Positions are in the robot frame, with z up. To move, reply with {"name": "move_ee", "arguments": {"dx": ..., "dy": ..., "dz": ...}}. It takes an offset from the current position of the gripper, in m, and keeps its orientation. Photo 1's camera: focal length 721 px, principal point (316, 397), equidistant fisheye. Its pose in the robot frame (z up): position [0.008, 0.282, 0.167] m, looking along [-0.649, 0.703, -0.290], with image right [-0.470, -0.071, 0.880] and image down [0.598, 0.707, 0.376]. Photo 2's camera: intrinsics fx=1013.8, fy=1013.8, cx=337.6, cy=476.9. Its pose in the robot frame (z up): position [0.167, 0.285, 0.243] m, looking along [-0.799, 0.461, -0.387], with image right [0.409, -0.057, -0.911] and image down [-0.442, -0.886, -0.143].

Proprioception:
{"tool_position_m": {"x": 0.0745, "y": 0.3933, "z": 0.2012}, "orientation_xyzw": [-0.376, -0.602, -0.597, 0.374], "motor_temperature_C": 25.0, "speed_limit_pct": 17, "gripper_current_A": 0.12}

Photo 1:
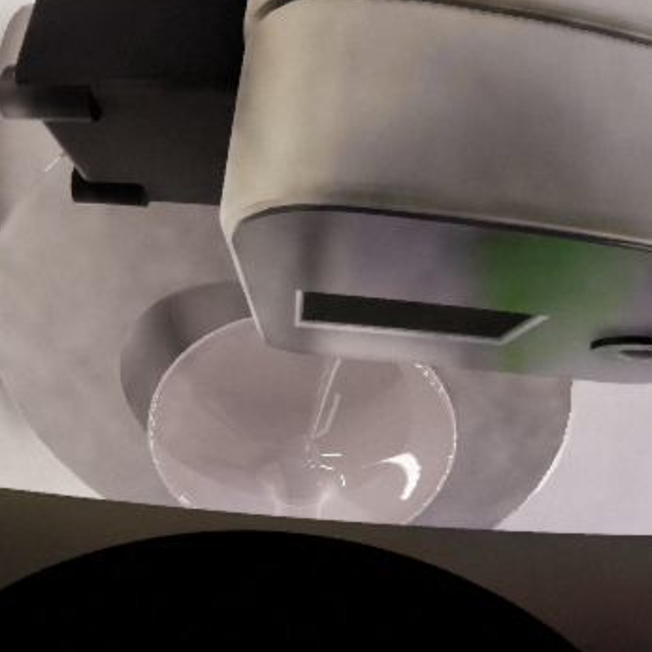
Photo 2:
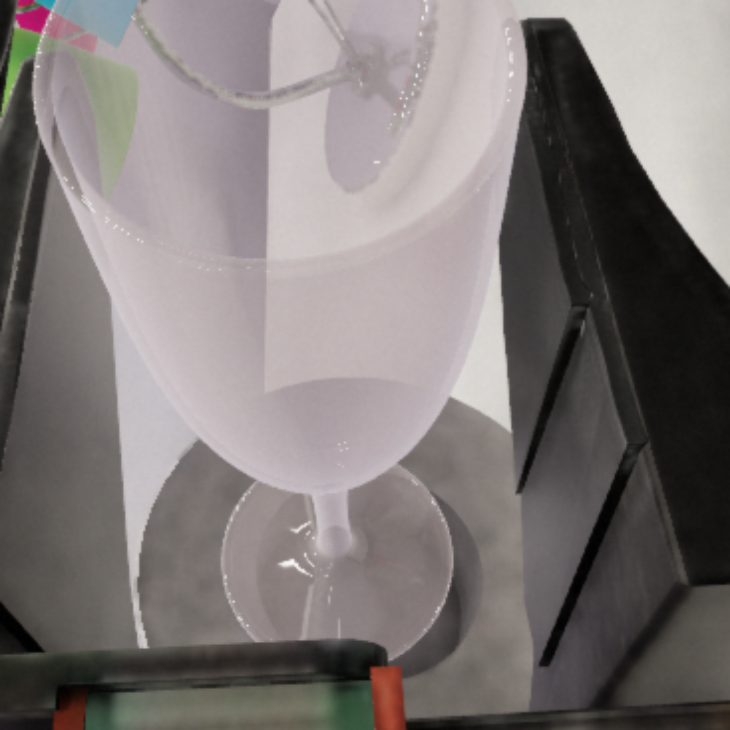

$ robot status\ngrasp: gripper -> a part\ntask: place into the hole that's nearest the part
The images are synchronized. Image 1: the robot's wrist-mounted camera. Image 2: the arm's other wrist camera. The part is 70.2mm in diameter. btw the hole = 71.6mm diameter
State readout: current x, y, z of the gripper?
{"x": 0.0745, "y": 0.3933, "z": 0.2012}
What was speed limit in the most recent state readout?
17%
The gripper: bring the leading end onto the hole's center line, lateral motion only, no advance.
{"name": "move_ee", "arguments": {"dx": 0.0036, "dy": -0.0005, "dz": -0.0109}}
